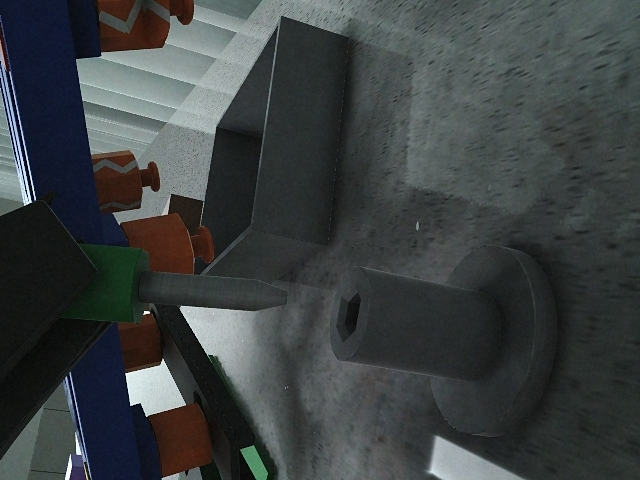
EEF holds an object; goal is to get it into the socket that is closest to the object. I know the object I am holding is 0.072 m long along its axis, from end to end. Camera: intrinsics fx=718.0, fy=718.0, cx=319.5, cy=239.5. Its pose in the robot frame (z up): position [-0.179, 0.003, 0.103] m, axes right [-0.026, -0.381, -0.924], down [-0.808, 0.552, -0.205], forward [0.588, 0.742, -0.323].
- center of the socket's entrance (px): (348, 313)
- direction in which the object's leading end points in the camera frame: [1.00, 0.08, 0.02]
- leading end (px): (287, 297)
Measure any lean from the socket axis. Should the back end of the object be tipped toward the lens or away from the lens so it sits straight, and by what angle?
Toward the lens, 19°
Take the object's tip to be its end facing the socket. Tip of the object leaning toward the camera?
Yes
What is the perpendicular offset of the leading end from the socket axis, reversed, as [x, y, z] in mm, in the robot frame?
[0.3, 1.9, 0.0]
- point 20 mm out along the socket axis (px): (265, 297)
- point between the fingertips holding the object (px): (89, 241)
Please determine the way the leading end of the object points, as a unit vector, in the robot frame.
[-0.08, -0.32, -0.94]
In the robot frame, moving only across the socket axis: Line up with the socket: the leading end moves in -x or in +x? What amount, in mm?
0.3 mm +x
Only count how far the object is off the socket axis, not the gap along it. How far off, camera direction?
1.8 mm too close to the camera.
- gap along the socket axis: 15.5 mm
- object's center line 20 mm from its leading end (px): (196, 290)
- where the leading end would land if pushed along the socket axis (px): (351, 310)
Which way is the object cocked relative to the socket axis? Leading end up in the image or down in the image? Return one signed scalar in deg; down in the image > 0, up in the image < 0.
-6
